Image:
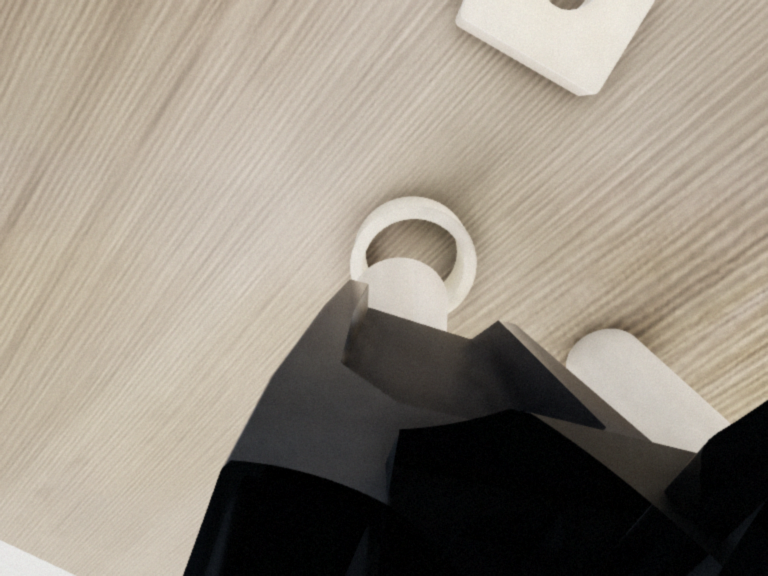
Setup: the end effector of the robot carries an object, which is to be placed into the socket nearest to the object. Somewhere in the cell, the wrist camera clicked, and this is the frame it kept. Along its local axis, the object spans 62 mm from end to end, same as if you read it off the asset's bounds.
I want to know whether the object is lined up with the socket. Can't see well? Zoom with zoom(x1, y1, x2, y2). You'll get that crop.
zoom(300, 160, 510, 370)
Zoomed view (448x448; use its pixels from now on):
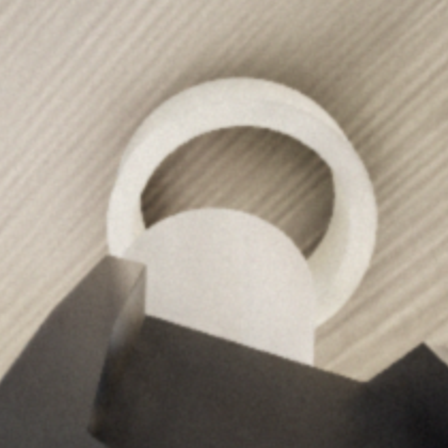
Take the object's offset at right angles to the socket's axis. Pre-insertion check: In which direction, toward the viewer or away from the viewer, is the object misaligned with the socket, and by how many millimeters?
Toward the viewer, 3 mm
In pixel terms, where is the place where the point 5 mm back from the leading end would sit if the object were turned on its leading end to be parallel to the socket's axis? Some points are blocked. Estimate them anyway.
x=212, y=323
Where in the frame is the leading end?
x=211, y=304
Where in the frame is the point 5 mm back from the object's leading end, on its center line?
x=213, y=323
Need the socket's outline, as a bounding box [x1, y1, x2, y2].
[134, 126, 349, 329]
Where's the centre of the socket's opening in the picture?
x=241, y=232
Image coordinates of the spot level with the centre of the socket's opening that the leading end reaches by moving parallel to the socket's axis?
x=208, y=217
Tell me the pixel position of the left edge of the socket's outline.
x=134, y=243
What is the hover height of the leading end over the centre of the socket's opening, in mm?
30
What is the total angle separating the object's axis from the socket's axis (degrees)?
1
